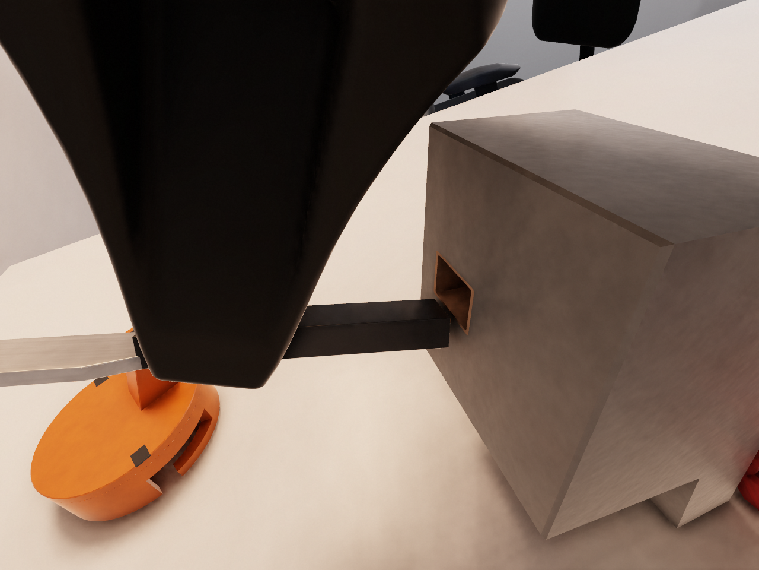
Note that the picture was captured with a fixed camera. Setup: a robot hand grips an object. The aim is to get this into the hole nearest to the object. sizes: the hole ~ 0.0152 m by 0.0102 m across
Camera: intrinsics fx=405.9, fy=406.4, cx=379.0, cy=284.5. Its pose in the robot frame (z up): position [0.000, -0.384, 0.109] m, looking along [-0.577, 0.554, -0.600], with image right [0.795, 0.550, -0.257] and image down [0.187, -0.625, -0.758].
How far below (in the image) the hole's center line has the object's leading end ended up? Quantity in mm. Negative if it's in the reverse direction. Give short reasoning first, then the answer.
Leading end at (441, 322), hole at (451, 291)
Gap along the axis ≈ 1.7 mm
Pushed straight in, it lands at (448, 320)
Its miss has a component of 27.9 px toward the bottom of the picture
Scale that way ≈ 4.56 px/mm
Offset = 27.9 / 4.56 = 6.1 mm
Answer: 6.1

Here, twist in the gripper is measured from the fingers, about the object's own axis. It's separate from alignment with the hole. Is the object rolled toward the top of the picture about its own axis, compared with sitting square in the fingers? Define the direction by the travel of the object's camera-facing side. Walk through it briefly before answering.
Across its leading end, its midline runs from (441, 336) to (442, 307)
Square in the fingers, that would run from (440, 334) to (443, 308)
So it's rolled about 10° toward the top of the picture
Answer: Yes

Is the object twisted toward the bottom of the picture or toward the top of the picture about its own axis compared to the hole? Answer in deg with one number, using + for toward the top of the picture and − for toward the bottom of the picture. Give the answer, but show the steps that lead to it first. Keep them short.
Across its leading end, its midline runs from (441, 336) to (442, 307)
Matched to the hole, that would run from (440, 334) to (443, 309)
So it's rolled about 15° toward the top of the picture
Answer: 15

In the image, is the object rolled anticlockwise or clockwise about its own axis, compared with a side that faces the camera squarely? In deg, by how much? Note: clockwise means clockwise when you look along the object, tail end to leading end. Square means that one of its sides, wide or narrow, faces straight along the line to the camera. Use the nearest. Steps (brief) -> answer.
Across its leading end, its midline runs from (441, 336) to (442, 307)
Square to the camera, that would run from (443, 337) to (440, 306)
So it's rolled about 24° clockwise
Answer: 24° clockwise

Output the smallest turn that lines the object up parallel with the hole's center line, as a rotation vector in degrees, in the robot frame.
[4, 0, 10]

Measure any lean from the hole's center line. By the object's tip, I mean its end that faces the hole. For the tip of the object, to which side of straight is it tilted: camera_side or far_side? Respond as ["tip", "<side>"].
["tip", "camera_side"]

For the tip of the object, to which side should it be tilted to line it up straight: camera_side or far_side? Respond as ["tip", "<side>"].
["tip", "far_side"]

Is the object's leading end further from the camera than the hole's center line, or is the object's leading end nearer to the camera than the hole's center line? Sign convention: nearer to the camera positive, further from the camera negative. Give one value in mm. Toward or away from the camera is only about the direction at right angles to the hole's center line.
-5.2
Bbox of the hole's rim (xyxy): [435, 254, 471, 331]
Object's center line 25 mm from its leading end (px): (329, 328)
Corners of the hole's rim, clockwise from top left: (438, 254), (471, 290), (466, 331), (435, 291)
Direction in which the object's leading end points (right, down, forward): [0.99, -0.05, 0.14]
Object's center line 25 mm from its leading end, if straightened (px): (332, 346)
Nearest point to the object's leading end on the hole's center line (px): (444, 292)
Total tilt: 10°
